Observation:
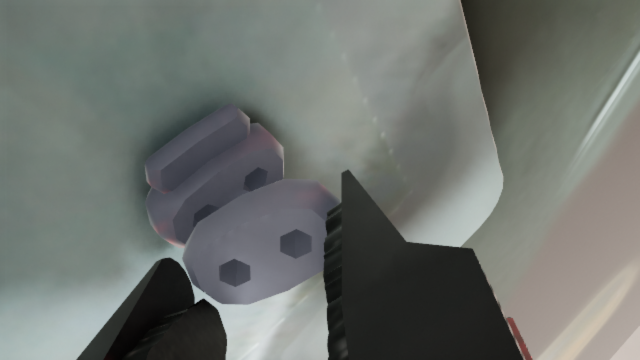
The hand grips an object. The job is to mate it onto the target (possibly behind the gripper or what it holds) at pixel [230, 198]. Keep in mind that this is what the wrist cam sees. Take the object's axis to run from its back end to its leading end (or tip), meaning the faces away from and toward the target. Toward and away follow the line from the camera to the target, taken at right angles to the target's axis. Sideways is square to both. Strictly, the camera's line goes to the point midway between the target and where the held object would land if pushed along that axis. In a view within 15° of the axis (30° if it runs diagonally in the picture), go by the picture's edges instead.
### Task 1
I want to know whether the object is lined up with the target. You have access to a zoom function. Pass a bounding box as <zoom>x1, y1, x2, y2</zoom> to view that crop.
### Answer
<zoom>150, 40, 420, 310</zoom>
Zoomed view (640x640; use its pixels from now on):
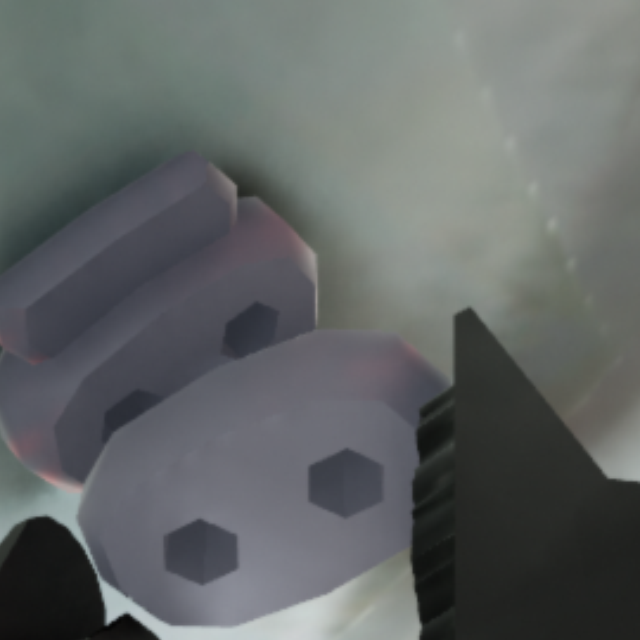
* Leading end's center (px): (274, 443)
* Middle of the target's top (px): (191, 374)
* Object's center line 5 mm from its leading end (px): (273, 494)
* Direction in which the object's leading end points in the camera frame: [-0.06, -0.50, 0.87]
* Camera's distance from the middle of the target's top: 9.3 cm
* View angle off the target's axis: 50°
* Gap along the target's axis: 8 mm
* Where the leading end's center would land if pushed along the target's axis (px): (197, 364)
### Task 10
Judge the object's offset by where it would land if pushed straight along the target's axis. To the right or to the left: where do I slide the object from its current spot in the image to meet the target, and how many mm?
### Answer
To the left, 1 mm
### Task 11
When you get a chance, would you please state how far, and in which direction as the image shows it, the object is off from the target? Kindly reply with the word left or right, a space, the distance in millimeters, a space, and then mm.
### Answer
right 1 mm
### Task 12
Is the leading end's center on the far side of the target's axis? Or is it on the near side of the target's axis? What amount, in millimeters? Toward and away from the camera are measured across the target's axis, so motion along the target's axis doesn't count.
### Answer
0 mm
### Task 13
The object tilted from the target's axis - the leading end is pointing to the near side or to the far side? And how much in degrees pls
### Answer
Far side, 28°
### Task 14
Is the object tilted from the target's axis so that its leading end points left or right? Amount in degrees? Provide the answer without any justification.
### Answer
Right, 24°
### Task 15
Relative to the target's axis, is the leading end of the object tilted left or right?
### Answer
Right
